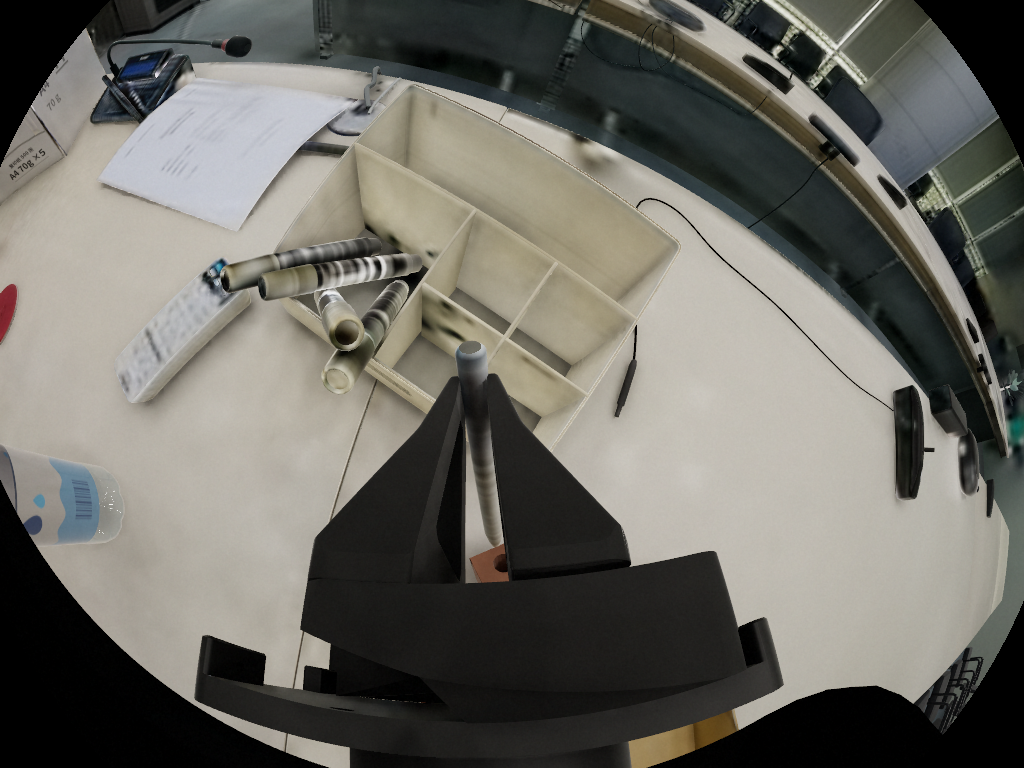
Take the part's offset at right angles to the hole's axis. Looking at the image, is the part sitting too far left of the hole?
Yes
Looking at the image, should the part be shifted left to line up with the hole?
No
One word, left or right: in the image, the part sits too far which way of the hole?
left
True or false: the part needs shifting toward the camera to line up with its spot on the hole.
True
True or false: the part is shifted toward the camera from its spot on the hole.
False
